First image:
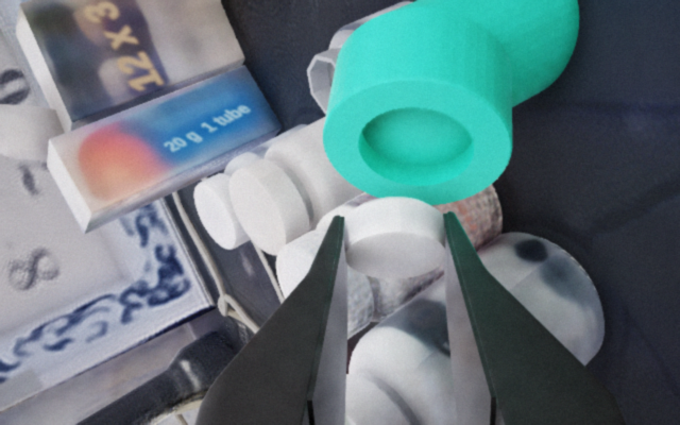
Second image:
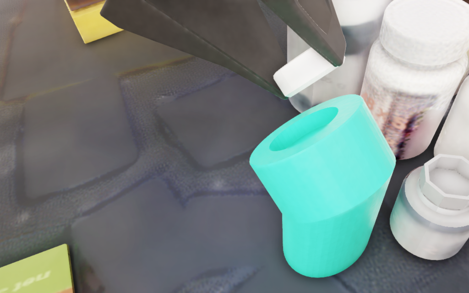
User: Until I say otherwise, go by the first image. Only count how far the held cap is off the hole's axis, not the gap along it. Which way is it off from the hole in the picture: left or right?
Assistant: Left

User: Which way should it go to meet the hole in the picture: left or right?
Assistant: Right

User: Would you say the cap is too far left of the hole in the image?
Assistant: Yes

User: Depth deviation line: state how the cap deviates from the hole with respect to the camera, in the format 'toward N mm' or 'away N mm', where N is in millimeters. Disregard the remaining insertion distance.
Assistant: away 16 mm

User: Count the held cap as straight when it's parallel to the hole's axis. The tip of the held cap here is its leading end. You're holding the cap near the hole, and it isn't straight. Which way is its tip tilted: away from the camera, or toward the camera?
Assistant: toward

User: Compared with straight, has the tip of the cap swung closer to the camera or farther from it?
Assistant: closer

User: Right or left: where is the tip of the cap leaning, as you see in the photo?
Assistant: left
